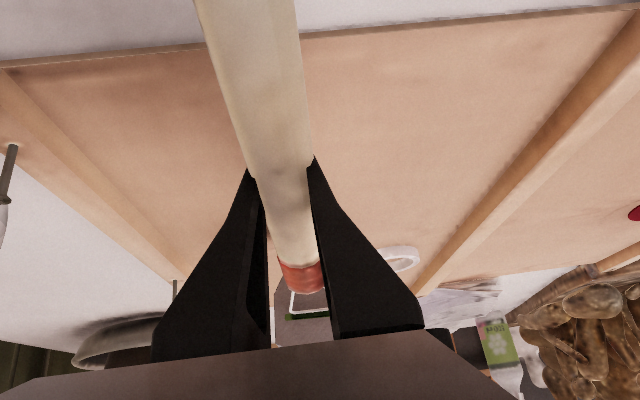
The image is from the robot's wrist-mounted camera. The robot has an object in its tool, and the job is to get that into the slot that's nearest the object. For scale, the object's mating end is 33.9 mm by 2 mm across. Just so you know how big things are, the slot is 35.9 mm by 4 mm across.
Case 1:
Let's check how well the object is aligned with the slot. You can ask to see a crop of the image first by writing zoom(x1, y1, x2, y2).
zoom(250, 230, 380, 360)
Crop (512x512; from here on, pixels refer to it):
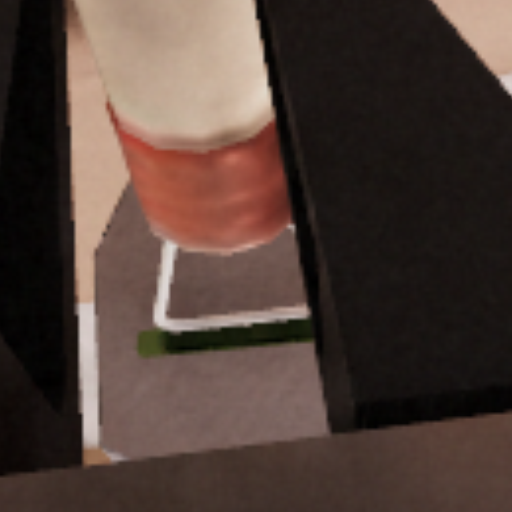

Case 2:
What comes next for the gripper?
Tilt the object's tail end 3° right and 8° toward the bottom of the picture, pivoting on its leading end. Shift the object 1 mm toward the bottom of the picture. Then push it straight in.
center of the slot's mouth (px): (258, 332)
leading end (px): (254, 319)
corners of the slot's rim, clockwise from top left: (157, 330), (357, 312), (360, 335), (158, 353)
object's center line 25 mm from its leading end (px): (242, 266)

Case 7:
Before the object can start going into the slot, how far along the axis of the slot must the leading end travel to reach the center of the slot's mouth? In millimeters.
Hard to tell when looking along the axis: roughly 0 to 20 mm. A side view would settle it.
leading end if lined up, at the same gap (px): (257, 324)
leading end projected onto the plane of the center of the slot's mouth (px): (255, 328)
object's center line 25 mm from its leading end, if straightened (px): (249, 288)
